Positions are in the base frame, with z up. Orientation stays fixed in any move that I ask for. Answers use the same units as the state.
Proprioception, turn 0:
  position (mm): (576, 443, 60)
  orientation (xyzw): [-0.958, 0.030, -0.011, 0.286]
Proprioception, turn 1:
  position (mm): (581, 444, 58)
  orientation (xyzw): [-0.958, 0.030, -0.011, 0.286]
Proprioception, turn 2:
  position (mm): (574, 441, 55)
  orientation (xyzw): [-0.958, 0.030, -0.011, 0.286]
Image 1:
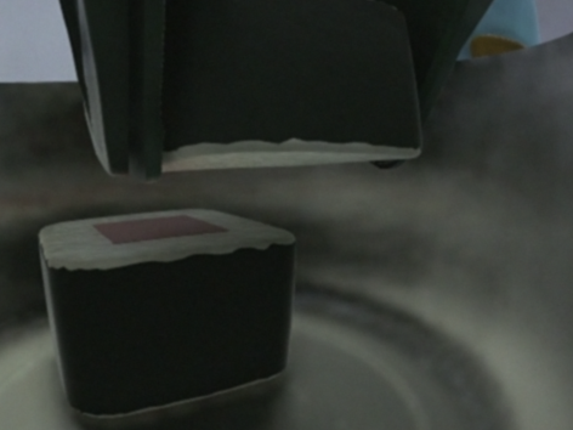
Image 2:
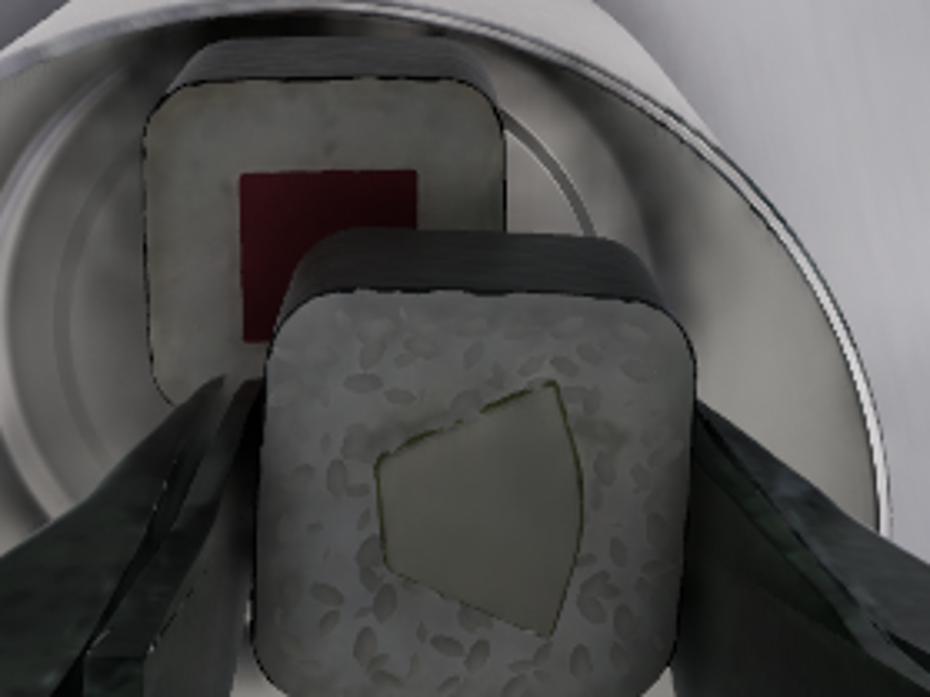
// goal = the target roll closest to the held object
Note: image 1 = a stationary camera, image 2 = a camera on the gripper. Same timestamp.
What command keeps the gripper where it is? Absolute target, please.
(574, 441, 55)

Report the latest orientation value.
[-0.958, 0.030, -0.011, 0.286]

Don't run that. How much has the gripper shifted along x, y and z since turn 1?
(-7, -3, -3)
